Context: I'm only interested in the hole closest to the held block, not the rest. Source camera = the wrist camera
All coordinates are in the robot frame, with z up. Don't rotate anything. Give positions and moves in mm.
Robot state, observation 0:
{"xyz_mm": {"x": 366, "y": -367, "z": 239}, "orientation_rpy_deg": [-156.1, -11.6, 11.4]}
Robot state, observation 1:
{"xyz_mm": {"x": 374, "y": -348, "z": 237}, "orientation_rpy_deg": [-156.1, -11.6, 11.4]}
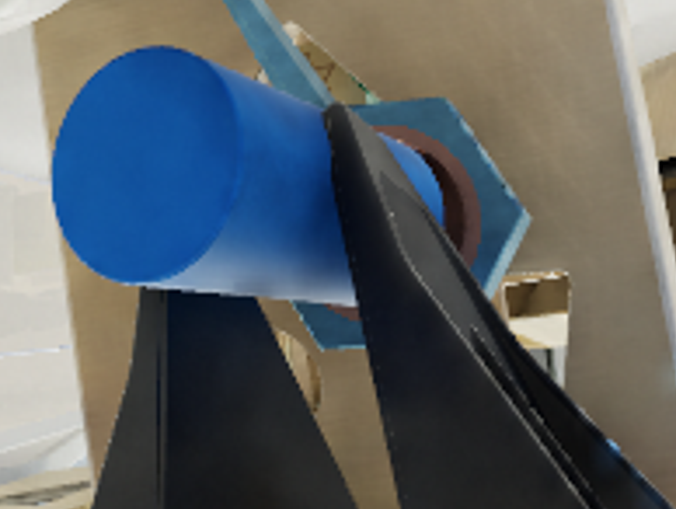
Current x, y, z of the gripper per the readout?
{"x": 374, "y": -348, "z": 237}
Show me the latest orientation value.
[-156.1, -11.6, 11.4]
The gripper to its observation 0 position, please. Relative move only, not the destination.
{"x": -8, "y": -19, "z": 2}
